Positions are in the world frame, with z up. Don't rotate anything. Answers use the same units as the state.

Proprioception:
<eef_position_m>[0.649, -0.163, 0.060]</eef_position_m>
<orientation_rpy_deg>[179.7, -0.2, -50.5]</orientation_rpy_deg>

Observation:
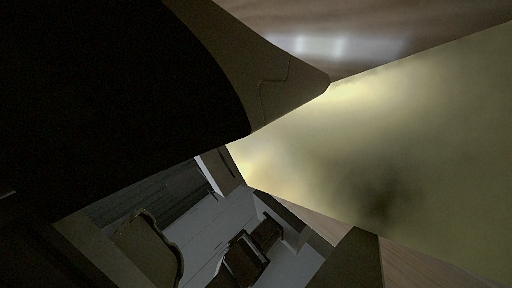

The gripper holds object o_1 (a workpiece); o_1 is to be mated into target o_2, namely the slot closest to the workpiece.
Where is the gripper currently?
[0.649, -0.163, 0.060]

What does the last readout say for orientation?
[179.7, -0.2, -50.5]

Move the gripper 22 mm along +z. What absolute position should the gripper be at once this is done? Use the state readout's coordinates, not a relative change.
[0.649, -0.163, 0.082]
